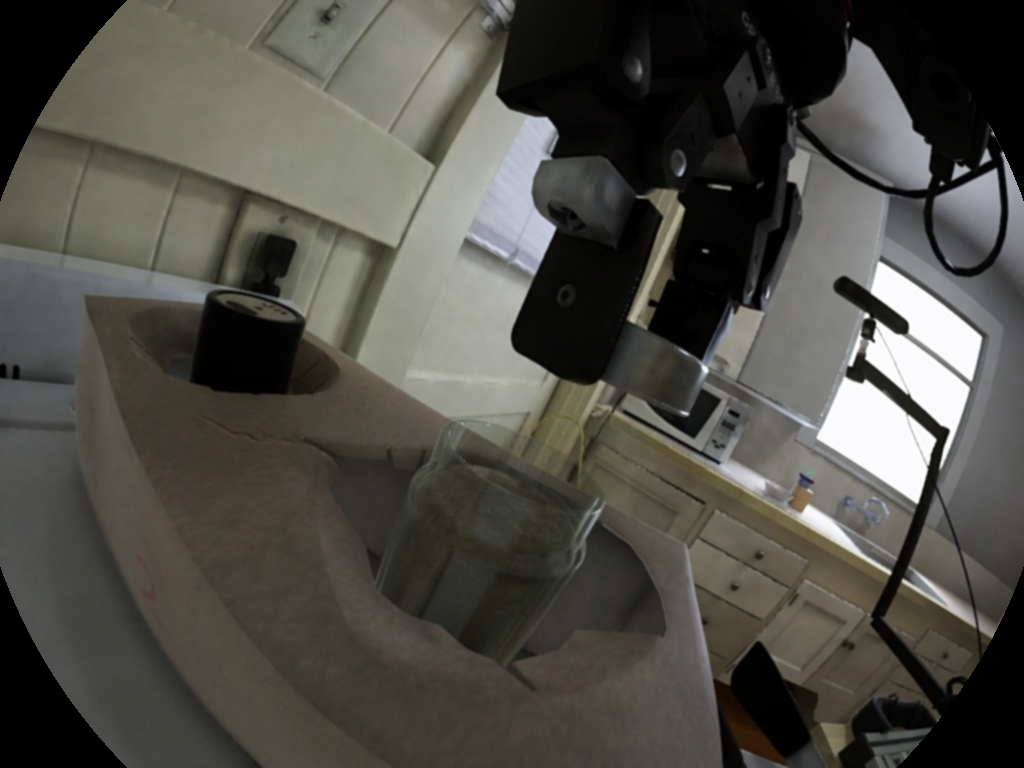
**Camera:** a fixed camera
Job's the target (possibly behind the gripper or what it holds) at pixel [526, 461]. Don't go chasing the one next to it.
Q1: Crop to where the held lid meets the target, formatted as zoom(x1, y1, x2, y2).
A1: zoom(380, 190, 770, 580)
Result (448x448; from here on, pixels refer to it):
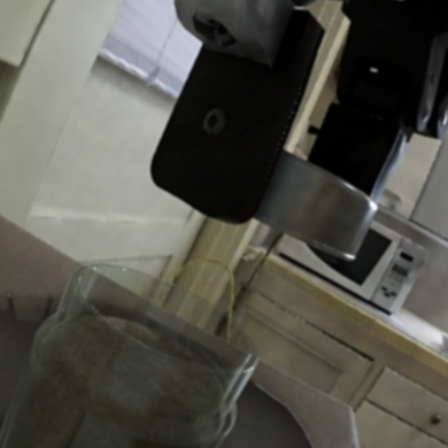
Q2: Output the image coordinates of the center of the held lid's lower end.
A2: (262, 214)
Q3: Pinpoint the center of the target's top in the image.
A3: (168, 311)
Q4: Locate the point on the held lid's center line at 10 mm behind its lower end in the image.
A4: (281, 173)
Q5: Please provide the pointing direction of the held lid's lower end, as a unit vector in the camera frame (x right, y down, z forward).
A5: [-0.40, 0.90, 0.19]
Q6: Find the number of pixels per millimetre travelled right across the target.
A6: 5.3
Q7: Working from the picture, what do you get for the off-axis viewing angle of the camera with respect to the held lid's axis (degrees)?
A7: 86°
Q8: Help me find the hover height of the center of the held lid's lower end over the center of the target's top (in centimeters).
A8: 2.3 cm
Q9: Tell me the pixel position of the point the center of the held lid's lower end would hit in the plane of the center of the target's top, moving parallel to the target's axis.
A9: (217, 305)
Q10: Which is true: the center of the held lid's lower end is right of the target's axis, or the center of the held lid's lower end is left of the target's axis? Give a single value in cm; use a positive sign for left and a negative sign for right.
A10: -0.9
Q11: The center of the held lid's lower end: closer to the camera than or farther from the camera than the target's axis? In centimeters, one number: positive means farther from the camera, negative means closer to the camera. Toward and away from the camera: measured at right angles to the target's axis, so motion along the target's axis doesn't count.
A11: +1.8
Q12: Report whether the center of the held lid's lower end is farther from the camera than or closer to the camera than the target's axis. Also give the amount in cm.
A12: Farther, 1.8 cm
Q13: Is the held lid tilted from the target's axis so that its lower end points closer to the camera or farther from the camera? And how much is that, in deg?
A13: Farther, 1°
